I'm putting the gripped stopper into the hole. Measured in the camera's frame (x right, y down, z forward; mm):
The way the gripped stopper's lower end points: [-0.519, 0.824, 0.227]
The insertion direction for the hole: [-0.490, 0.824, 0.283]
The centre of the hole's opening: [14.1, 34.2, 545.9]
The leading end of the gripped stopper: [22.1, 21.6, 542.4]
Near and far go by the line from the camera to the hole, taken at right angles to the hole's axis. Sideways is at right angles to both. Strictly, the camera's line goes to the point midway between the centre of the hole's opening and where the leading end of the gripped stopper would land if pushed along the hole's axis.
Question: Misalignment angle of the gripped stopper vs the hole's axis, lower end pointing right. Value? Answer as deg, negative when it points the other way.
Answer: -1.2

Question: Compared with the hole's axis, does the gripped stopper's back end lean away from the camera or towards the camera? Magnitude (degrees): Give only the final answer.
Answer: Away, 3.4°

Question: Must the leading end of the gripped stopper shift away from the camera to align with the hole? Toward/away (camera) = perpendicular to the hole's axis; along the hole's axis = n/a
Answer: No

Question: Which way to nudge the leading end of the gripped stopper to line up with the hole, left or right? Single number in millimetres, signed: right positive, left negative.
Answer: 0
